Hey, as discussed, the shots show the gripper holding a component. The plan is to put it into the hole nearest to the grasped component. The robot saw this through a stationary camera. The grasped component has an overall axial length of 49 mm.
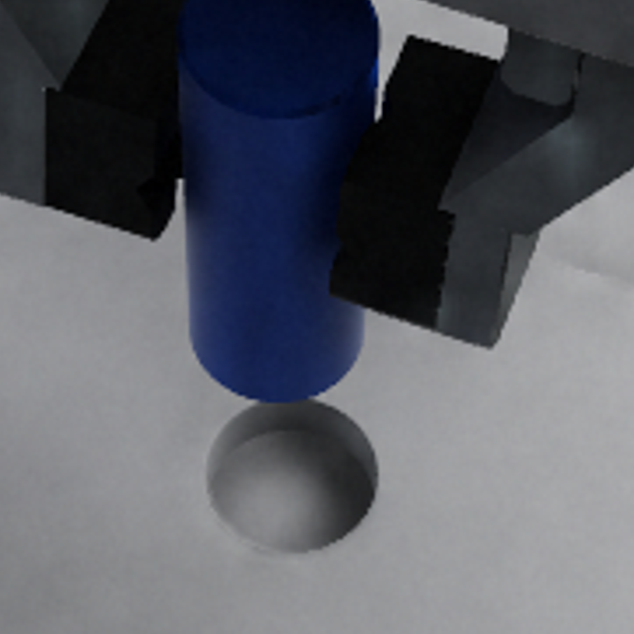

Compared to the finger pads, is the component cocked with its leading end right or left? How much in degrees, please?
0.0 degrees
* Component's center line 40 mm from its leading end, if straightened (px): x=272, y=97
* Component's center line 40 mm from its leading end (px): x=278, y=91
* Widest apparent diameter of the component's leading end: 176 px
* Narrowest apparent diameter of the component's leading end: 152 px
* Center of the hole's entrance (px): x=291, y=474
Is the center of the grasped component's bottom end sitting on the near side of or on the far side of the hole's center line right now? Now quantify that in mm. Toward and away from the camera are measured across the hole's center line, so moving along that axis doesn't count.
Near side, 1 mm
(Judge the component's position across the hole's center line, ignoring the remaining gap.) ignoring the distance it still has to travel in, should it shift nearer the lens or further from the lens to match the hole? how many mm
further from the lens, 1 mm
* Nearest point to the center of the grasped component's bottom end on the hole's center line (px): x=289, y=315
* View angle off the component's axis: 28.8 degrees
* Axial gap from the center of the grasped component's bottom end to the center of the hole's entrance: 34 mm
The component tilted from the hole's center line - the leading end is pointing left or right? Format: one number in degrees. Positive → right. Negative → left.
-0.7
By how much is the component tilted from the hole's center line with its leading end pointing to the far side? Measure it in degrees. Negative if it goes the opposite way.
-0.8
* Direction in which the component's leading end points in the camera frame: [-0.12, 0.41, 0.90]
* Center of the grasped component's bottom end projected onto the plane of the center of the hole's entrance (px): x=280, y=486
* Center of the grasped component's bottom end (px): x=277, y=328
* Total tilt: 1.0 degrees
